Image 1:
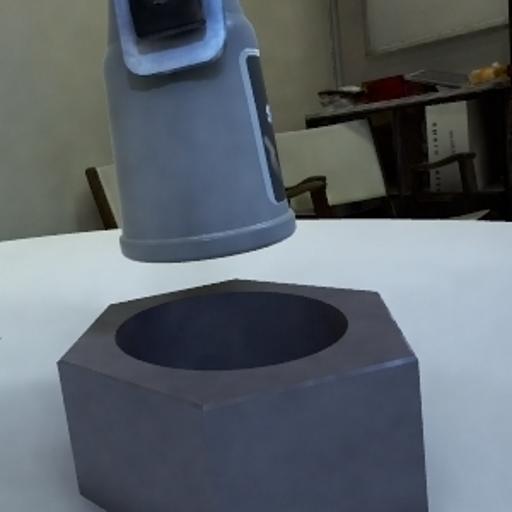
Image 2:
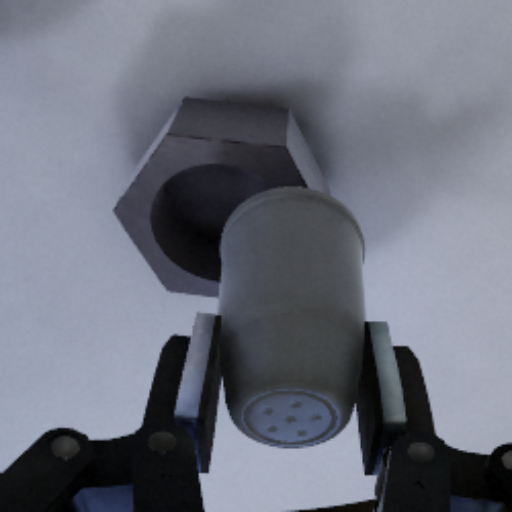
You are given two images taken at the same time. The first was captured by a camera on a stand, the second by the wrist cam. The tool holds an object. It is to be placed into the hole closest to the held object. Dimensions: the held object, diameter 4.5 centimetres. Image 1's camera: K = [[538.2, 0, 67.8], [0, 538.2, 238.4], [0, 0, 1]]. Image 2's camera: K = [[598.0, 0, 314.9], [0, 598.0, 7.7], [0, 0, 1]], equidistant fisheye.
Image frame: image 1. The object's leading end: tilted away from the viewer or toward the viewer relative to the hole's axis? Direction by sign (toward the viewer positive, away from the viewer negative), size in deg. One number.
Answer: 0
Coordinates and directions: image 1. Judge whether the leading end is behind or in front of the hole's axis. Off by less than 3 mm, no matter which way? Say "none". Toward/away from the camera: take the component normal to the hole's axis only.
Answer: behind
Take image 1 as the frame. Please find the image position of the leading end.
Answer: (205, 242)
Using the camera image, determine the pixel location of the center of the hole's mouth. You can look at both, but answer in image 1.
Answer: (224, 323)
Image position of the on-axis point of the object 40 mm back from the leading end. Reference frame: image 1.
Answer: (182, 90)
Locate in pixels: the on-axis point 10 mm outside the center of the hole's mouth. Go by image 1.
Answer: (219, 281)
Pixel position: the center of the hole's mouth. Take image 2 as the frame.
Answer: (221, 227)
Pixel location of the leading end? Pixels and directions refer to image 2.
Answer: (292, 245)
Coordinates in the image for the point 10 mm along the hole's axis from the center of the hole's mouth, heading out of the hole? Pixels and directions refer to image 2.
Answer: (217, 243)
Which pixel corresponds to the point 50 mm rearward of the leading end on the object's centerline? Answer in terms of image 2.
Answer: (291, 355)
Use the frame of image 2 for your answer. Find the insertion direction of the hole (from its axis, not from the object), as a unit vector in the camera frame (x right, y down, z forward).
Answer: [-0.02, -0.23, 0.97]
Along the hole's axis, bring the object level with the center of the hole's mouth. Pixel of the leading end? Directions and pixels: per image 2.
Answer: (293, 221)
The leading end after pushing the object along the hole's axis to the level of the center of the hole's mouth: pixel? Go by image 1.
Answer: (212, 293)
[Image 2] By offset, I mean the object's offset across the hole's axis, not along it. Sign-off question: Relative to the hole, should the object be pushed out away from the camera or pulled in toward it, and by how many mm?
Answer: Out away from the camera, 6 mm
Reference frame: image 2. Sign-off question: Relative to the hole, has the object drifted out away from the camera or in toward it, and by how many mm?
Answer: In toward the camera, 6 mm
